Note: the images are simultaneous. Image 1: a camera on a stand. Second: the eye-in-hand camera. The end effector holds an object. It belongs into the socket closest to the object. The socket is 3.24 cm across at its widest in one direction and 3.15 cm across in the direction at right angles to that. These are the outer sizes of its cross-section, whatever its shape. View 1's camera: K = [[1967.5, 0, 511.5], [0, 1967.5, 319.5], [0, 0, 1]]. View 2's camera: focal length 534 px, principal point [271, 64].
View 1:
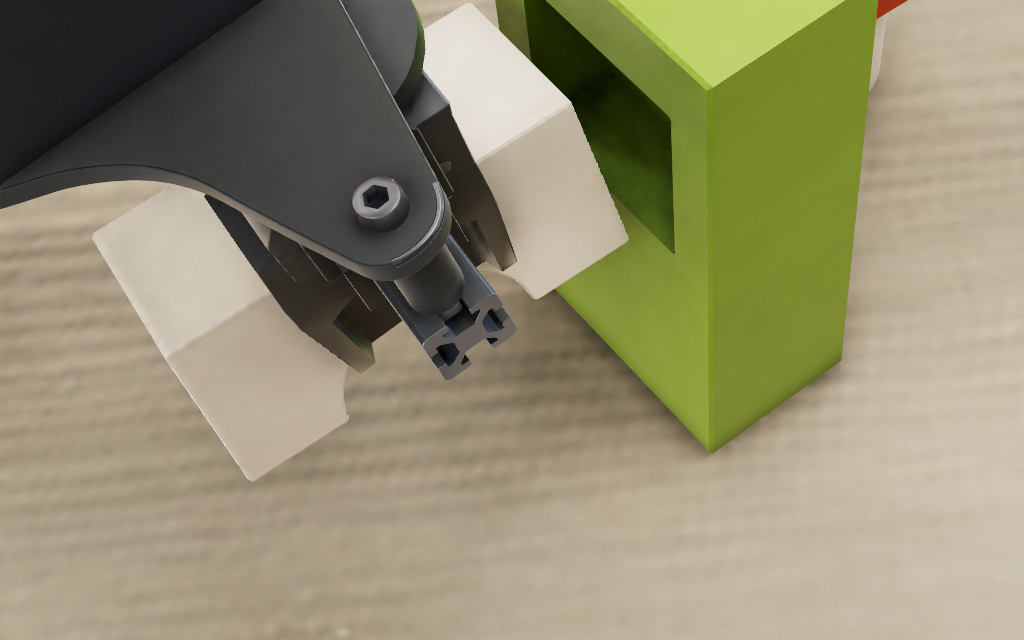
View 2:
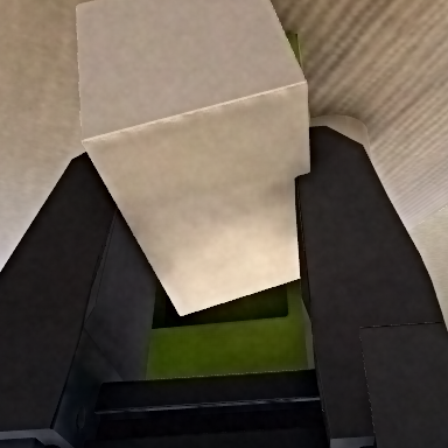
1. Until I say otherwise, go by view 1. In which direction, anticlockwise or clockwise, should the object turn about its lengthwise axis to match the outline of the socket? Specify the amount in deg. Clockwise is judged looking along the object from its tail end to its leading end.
14 degrees clockwise

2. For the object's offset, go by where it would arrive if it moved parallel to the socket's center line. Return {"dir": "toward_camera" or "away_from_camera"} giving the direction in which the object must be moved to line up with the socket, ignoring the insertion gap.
{"dir": "toward_camera"}

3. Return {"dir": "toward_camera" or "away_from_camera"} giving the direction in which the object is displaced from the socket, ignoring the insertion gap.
{"dir": "away_from_camera"}

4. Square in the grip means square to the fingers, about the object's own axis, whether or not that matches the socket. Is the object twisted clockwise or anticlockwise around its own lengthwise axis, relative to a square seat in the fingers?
anticlockwise

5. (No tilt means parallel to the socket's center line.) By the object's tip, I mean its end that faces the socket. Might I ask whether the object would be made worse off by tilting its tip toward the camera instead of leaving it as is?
Yes

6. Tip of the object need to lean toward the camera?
No
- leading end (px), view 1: [552, 119]
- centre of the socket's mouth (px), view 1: [599, 119]
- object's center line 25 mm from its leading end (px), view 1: [404, 213]
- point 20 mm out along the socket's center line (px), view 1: [484, 194]
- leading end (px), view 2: [233, 236]
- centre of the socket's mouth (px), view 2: [215, 250]
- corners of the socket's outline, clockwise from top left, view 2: [154, 195], [279, 181], [288, 316], [143, 329]
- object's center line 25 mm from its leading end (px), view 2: [217, 178]
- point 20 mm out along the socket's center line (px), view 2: [193, 219]
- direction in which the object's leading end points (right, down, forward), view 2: [0.07, 0.69, 0.72]
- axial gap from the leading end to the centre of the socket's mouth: 4.4 mm
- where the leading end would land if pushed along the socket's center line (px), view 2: [237, 242]
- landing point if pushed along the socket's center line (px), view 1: [577, 103]

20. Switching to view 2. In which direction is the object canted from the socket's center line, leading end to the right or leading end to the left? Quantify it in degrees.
5 degrees left

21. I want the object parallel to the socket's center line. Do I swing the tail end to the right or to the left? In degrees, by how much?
5 degrees left

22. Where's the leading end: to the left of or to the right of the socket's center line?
right

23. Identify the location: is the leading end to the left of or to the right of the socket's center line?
right
